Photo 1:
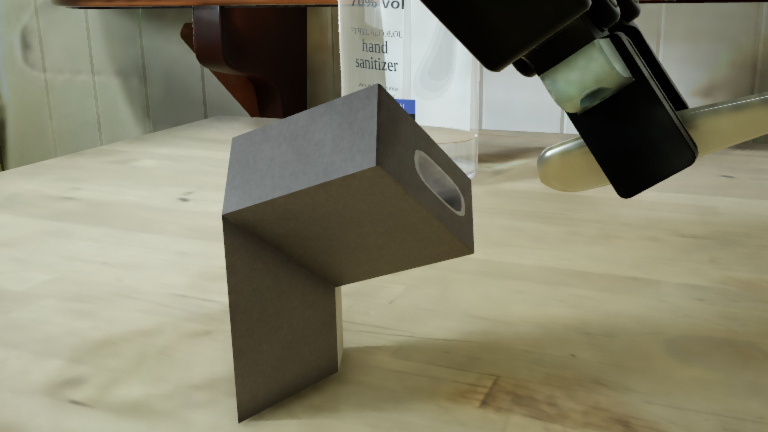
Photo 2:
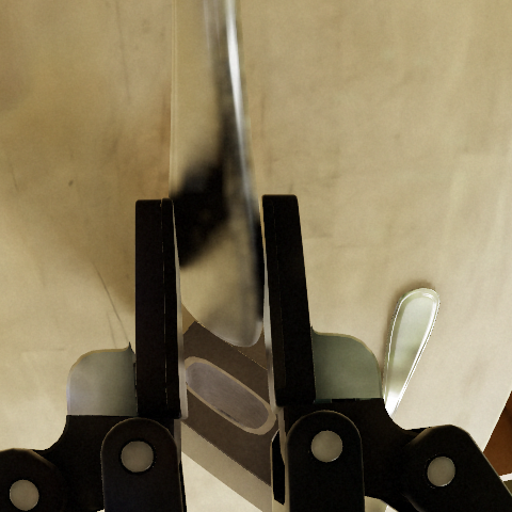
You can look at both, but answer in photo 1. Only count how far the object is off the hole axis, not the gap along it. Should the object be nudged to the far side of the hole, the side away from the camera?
No

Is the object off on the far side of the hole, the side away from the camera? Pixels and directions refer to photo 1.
Yes

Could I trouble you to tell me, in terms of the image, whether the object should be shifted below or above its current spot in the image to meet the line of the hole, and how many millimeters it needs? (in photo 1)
Above, 6 mm

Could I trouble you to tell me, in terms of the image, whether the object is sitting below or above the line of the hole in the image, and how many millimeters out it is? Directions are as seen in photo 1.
Below, 6 mm

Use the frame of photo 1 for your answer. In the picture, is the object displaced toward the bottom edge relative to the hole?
Yes
